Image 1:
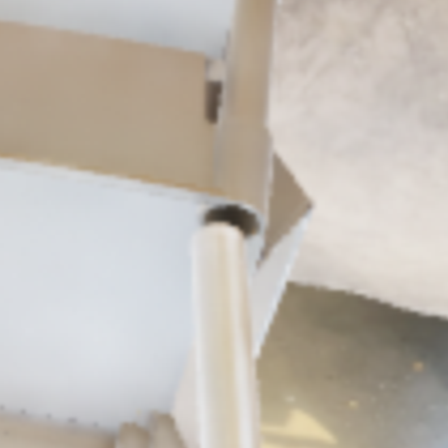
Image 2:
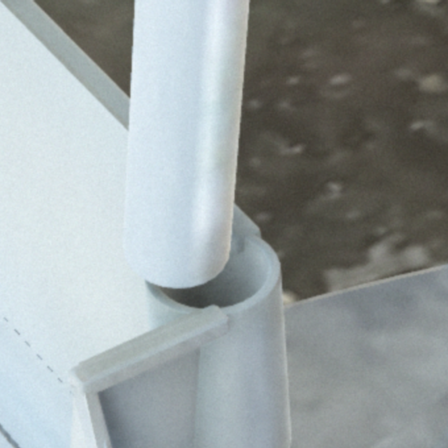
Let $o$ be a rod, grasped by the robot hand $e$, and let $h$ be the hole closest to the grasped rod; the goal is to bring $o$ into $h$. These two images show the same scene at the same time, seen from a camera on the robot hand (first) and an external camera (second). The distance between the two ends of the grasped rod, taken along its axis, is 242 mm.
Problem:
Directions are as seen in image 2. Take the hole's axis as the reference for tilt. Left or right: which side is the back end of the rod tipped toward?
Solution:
Right
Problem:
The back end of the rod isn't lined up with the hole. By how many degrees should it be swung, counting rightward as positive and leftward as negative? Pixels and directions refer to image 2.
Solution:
-5.8°
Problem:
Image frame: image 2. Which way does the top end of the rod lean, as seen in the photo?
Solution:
Right
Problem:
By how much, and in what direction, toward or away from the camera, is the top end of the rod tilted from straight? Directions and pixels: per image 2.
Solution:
6.4° toward the camera
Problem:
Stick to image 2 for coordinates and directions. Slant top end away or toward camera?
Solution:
away
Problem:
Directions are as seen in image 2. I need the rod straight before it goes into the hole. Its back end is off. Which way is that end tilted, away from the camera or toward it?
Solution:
Toward the camera.
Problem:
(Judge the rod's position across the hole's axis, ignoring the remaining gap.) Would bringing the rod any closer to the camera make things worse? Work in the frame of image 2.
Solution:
No
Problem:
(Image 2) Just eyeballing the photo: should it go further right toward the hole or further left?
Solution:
It should go further right.
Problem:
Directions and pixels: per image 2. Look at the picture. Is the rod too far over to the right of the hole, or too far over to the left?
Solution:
left
